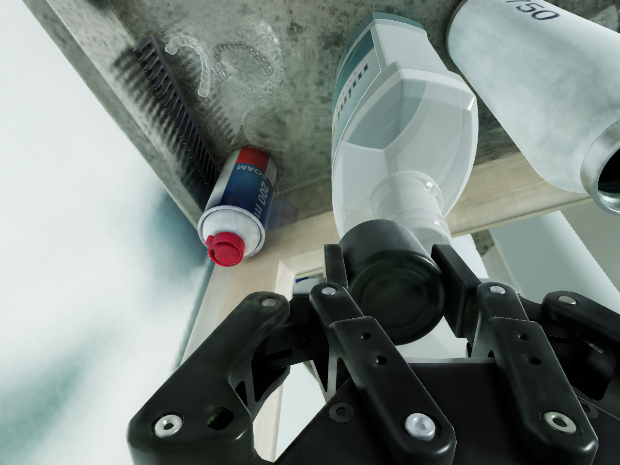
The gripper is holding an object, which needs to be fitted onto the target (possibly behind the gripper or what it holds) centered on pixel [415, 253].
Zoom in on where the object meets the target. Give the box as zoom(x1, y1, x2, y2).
zoom(290, 170, 540, 420)
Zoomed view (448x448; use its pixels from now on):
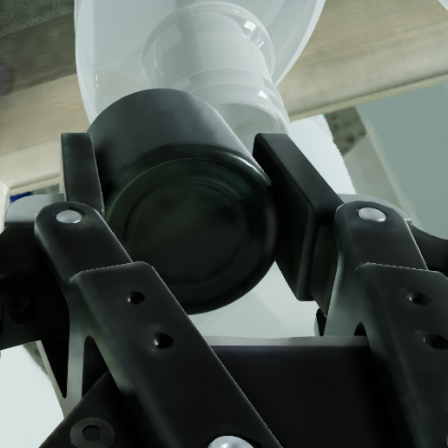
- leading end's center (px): (155, 162)
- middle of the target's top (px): (225, 149)
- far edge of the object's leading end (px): (172, 229)
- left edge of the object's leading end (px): (79, 178)
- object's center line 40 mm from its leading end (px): (187, 233)
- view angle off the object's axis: 24.1 deg
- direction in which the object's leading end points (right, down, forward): [-0.01, -0.31, 0.95]
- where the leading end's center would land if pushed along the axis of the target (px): (153, 141)
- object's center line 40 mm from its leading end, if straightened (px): (170, 286)

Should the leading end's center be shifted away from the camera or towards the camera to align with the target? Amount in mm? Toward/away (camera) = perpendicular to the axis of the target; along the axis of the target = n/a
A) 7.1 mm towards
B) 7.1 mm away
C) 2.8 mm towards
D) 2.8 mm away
B

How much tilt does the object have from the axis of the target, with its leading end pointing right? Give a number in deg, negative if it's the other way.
-8.4

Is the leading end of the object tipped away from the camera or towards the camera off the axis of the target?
away
